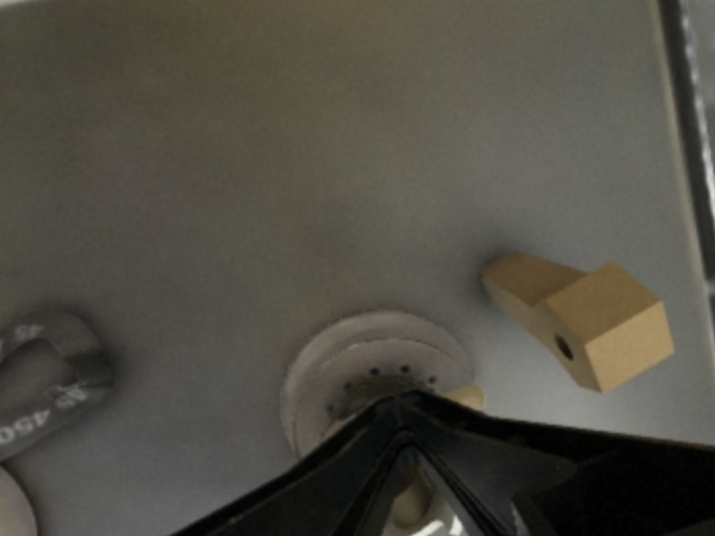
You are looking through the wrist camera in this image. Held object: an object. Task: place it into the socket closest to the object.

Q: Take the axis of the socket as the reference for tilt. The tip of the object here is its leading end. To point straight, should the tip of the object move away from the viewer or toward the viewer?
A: toward
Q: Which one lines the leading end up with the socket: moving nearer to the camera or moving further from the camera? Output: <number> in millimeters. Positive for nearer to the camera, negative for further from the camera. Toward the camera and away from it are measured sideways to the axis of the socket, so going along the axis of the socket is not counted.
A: -0.4
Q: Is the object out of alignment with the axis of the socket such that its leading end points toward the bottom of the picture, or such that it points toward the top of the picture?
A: Down
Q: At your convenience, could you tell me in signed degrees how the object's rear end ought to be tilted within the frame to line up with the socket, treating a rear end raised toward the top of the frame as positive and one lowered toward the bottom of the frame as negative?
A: -11.0°
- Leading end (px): [482, 395]
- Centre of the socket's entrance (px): [562, 346]
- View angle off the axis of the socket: 74.2°
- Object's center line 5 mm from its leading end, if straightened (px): [467, 404]
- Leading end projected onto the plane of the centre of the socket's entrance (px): [564, 348]
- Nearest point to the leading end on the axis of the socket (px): [481, 393]
